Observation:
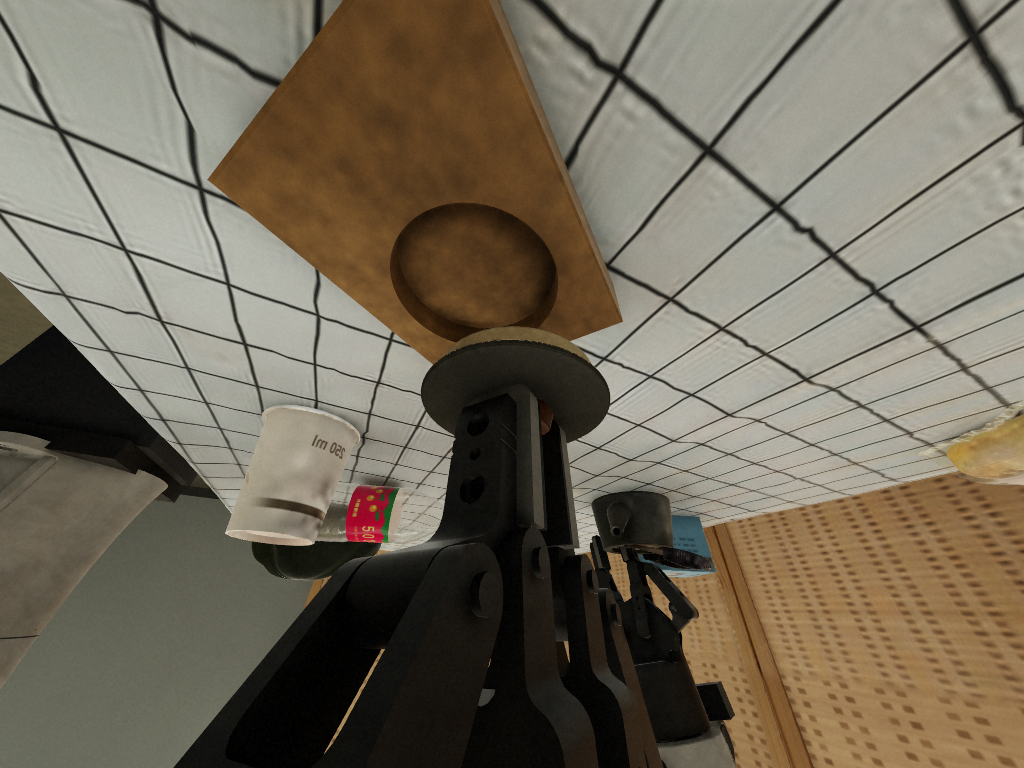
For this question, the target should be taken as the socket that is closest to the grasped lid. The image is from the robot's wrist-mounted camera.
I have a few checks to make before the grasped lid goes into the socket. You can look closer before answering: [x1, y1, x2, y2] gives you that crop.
[250, 60, 680, 490]
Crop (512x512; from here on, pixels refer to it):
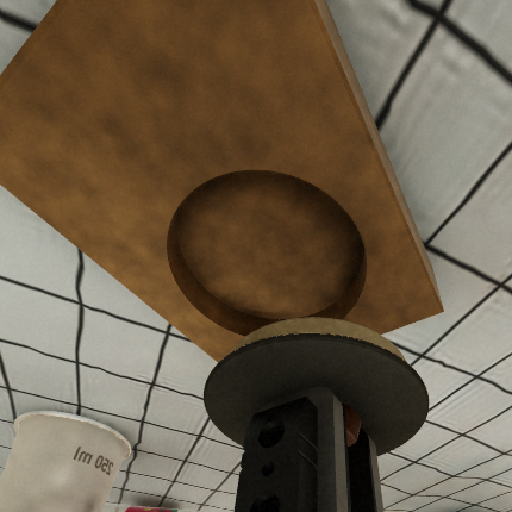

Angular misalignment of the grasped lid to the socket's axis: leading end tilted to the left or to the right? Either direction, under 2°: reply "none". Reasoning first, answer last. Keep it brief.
Leading end at (316, 384)
10 mm back along its center line: (315, 412)
If it were straight, that would be at (315, 413)
The difference has a component of 0.6 px to the left
At about 3.64 px/mm, that's 0.6 / 3.64 = 0.2 mm
Its back end leans asin(0.2 / 10) = 1° that way, so its leading end points to the right
Answer: none

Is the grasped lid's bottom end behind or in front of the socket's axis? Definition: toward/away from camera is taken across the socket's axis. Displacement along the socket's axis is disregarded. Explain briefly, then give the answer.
Leading end at (316, 384), socket at (268, 273)
Gap along the axis ≈ 32.9 mm
Pushed straight in, it lands at (319, 307)
Its miss has a component of 27.7 px away from the viewer
Scale that way ≈ 2.42 px/mm
Offset = 27.7 / 2.42 = 11.4 mm
Answer: behind
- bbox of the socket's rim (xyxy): [166, 169, 366, 341]
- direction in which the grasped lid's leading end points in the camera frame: [0.05, -0.79, 0.61]
